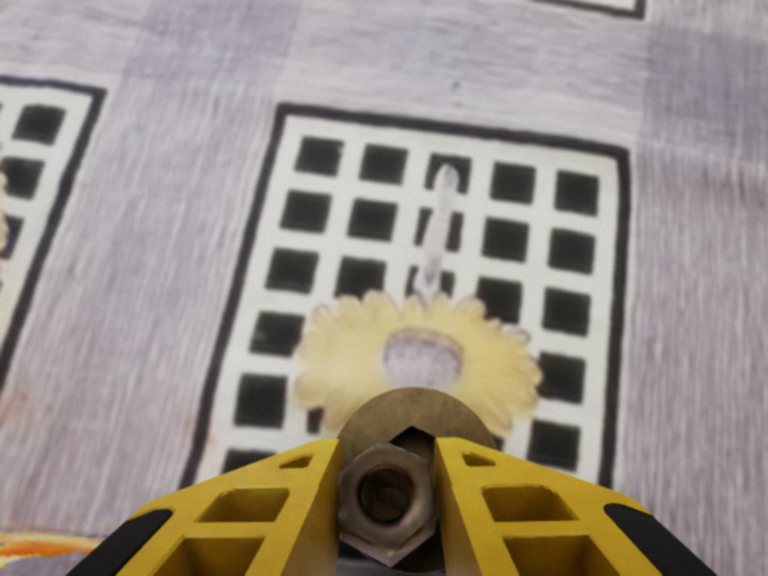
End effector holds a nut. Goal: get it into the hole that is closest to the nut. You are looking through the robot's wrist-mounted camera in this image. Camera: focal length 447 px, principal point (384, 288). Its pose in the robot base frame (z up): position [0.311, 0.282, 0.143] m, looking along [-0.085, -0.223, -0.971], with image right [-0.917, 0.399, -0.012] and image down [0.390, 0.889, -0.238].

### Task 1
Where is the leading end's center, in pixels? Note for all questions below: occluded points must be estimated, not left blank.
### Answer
(387, 510)
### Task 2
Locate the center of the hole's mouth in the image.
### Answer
(415, 476)
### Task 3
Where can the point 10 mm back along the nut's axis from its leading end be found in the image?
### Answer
(386, 496)
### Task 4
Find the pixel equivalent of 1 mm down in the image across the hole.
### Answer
4.7
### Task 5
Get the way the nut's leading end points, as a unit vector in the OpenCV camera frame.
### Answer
[0.03, 0.65, 0.76]
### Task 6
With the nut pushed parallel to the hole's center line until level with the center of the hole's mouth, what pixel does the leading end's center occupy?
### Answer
(387, 505)
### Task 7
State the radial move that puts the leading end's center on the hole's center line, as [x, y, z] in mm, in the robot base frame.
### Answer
[-8.2, -2.9, 0.0]
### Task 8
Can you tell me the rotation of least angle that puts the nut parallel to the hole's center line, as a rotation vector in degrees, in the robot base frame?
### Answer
[-25, 10, 0]
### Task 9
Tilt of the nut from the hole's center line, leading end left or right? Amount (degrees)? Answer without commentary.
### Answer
Right, 1 deg
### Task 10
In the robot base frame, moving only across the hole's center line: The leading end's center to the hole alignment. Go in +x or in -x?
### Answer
-x
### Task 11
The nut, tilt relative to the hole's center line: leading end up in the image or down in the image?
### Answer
Down
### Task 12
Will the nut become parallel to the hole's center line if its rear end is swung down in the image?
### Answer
Yes
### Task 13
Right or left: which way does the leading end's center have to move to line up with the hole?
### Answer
Right
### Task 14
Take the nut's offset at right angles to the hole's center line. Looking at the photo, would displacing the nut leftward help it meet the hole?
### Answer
No
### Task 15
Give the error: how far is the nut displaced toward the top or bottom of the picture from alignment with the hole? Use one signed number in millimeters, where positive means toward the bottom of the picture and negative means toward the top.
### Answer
+5.9 mm
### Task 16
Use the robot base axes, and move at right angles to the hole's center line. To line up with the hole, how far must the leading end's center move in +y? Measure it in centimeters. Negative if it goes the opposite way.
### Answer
-0.29
